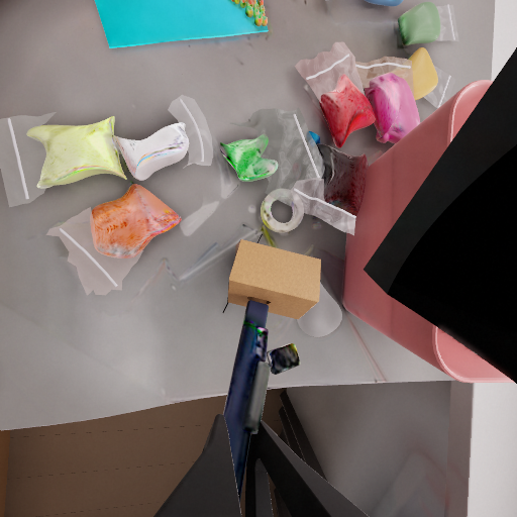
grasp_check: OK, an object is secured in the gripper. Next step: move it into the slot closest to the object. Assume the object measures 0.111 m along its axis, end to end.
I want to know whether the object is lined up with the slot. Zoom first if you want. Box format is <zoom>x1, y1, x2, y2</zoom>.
<zoom>190, 260, 310, 380</zoom>
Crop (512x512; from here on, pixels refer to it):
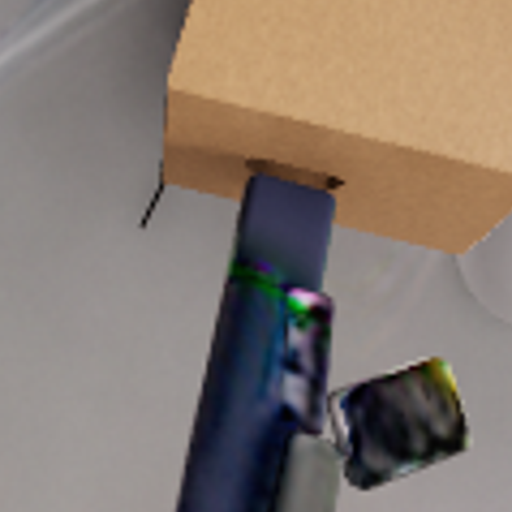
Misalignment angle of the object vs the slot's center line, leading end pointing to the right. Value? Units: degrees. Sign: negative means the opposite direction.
0
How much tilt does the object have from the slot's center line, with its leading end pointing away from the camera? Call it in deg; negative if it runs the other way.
3
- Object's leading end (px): [292, 185]
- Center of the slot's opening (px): [294, 174]
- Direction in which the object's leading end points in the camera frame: [0.19, -0.79, 0.58]
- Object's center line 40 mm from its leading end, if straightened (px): [232, 474]
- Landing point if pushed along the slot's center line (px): [296, 167]
